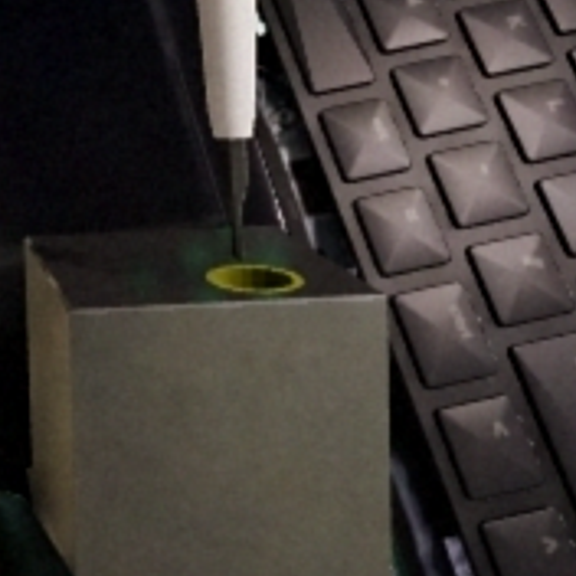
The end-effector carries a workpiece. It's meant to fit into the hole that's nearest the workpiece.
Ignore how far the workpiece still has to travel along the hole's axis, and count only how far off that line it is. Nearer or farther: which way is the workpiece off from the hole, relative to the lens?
Nearer

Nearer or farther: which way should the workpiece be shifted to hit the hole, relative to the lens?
Farther

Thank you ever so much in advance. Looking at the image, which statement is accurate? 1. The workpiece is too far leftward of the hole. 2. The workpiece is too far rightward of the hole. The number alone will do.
1

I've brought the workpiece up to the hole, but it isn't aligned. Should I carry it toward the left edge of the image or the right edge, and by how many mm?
The right edge, 2.2 mm

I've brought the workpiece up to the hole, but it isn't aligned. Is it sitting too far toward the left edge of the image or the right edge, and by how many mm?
The left edge, 2.2 mm

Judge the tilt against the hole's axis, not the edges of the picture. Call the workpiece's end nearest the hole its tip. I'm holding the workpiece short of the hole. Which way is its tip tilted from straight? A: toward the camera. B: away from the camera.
A

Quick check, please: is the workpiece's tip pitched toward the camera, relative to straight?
Yes

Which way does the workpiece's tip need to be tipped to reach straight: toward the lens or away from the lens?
Away from the lens, by 4°.
